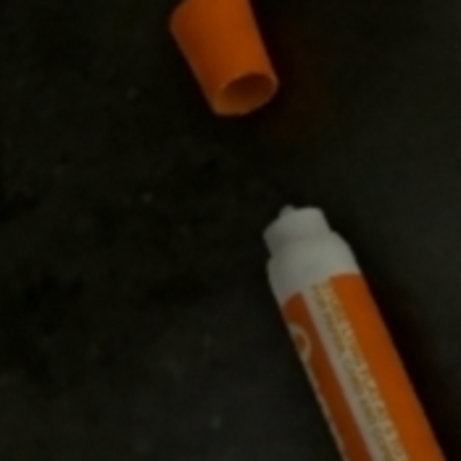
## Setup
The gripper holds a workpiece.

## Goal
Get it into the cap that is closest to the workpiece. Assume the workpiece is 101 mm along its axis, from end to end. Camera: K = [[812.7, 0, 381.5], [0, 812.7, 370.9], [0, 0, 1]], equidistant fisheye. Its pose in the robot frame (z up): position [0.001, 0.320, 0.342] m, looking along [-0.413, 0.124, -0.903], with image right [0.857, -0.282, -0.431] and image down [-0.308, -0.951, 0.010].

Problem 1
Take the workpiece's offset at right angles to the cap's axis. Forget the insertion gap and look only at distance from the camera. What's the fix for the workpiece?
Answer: Move it toward the camera.
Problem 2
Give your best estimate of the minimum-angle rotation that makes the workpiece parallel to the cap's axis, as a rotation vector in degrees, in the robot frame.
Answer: [0, 0, 0]
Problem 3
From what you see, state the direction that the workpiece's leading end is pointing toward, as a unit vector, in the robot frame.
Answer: [-0.14, 0.99, -0.01]
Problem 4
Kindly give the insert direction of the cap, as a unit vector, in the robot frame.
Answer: [-0.15, 0.99, 0.00]
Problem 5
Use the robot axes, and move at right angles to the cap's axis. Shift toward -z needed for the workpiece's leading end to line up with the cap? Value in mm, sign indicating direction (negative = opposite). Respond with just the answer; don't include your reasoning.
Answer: -1
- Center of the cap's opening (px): (244, 94)
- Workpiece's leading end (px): (285, 207)
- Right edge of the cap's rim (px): (274, 81)
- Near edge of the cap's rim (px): (237, 78)
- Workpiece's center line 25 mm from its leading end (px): (333, 318)
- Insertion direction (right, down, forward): [-0.40, -0.90, 0.18]
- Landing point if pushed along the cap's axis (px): (239, 101)
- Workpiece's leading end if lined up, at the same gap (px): (291, 200)
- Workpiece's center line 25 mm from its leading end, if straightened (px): (334, 318)
